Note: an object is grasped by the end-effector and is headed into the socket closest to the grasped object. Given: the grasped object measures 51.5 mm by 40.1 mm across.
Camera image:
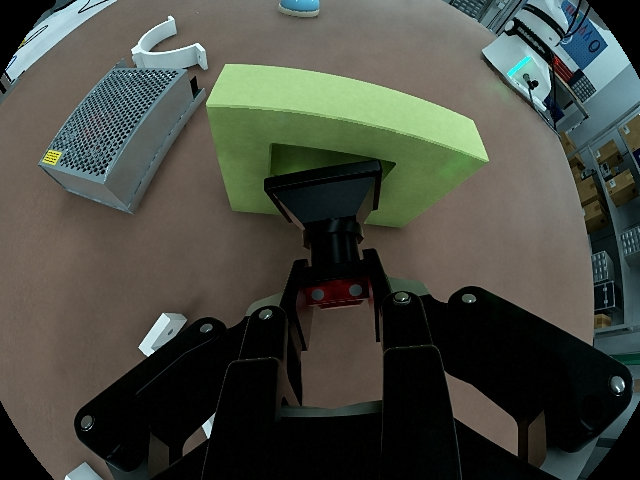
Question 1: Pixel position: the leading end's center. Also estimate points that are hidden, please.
(326, 188)
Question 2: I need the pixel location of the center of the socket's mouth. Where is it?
(325, 178)
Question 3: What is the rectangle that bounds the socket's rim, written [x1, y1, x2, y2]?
[267, 142, 397, 204]
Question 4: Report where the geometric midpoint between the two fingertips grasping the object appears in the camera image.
(337, 273)
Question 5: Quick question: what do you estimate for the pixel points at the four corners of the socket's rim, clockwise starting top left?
(269, 142), (397, 162), (362, 204), (267, 194)
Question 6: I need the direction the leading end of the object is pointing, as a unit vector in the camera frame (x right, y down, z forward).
[-0.10, -0.94, 0.32]
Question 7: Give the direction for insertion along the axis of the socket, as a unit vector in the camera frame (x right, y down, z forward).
[0.02, -0.95, 0.31]
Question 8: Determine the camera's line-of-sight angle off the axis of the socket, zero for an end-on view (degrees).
58
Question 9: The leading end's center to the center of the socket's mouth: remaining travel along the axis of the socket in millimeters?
4 mm
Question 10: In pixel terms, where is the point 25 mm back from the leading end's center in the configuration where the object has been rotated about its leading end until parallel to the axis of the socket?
(325, 236)
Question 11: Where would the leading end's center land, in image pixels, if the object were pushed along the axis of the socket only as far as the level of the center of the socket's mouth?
(326, 181)
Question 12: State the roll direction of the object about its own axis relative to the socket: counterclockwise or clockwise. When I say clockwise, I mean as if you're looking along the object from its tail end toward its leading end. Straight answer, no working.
Counterclockwise
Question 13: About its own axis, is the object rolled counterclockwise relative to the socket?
Yes
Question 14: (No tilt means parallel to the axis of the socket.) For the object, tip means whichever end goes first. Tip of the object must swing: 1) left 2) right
2
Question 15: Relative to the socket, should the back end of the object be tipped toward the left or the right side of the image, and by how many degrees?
Toward the left side, 7 degrees
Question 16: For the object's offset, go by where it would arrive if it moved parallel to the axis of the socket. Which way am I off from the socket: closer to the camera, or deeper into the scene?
Deeper into the scene.
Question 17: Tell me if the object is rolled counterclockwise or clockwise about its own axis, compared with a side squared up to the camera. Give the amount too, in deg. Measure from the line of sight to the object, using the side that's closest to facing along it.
4° counterclockwise
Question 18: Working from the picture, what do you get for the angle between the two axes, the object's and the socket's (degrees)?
7
